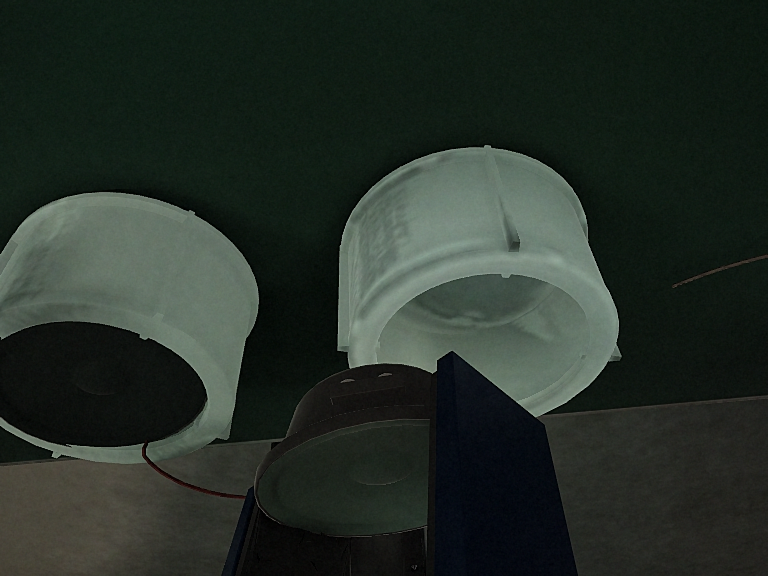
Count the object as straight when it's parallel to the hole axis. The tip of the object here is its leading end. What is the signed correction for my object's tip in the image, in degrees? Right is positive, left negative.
4°
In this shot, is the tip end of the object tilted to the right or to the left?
It's tilted to the left.
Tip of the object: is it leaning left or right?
Left.
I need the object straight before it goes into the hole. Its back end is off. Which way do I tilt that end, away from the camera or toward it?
Toward the camera.
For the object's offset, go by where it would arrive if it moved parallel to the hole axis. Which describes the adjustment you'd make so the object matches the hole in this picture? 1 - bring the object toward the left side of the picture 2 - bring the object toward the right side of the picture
2
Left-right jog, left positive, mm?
-25.6 mm
